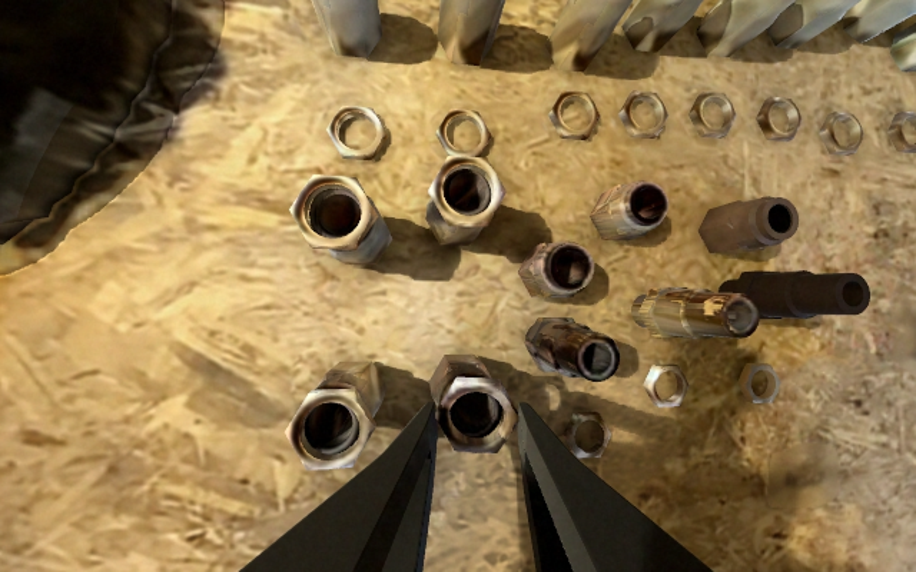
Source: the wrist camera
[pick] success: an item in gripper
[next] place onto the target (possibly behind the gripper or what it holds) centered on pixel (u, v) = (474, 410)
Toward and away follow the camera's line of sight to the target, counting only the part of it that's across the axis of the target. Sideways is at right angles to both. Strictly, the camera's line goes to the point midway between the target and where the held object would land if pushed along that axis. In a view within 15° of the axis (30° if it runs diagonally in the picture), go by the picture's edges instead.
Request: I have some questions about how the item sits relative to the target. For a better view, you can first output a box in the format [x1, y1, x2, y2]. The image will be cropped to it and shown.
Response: [390, 330, 540, 480]
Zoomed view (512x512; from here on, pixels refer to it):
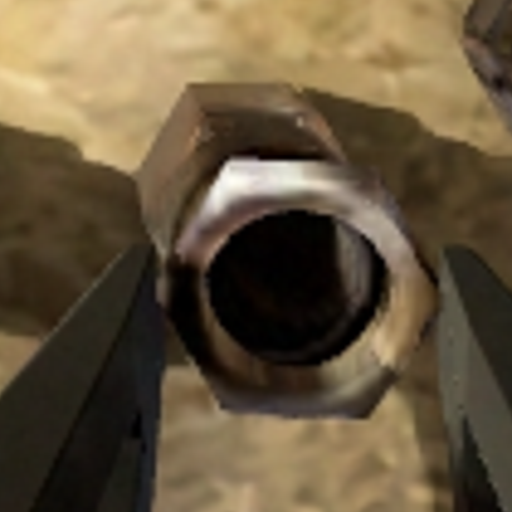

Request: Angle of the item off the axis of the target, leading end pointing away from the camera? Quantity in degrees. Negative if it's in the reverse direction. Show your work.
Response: Leading end at (298, 280)
10 mm back along its center line: (299, 337)
If it were straight, that would be at (319, 320)
The difference has a component of 6.1 px away from the camera
At about 10.68 px/mm, that's 6.1 / 10.68 = 0.6 mm
Its tail end leans asin(0.6 / 10) = 3° that way, so its leading end points toward the camera
So: -3

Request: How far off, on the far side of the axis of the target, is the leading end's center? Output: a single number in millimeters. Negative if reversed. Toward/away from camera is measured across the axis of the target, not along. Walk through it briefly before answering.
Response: Leading end at (298, 280), target at (290, 273)
Gap along the axis ≈ 6.3 mm
Pushed straight on, it lands at (287, 259)
Its miss has a component of 14.6 px toward the camera
Scale that way ≈ 9.16 px/mm
Offset = 14.6 / 9.16 = 1.6 mm
So: -1.6

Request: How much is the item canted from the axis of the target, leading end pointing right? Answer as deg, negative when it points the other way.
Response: +14

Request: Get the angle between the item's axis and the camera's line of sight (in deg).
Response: 29 degrees

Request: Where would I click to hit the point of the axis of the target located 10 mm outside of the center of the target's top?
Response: (309, 310)

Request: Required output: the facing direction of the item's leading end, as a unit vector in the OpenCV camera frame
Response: [0.06, -0.12, 0.99]
